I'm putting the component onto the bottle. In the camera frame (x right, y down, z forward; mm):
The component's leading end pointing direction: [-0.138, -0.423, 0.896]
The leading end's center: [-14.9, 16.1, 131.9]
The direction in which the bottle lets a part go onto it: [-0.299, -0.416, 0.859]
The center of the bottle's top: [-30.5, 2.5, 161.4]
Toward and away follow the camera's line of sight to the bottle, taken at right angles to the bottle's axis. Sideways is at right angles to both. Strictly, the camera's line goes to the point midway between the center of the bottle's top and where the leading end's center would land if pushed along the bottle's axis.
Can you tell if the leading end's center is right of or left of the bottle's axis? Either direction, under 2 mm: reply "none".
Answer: right
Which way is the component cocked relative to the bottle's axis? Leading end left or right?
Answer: right
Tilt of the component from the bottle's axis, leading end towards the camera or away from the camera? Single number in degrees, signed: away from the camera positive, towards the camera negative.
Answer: 3
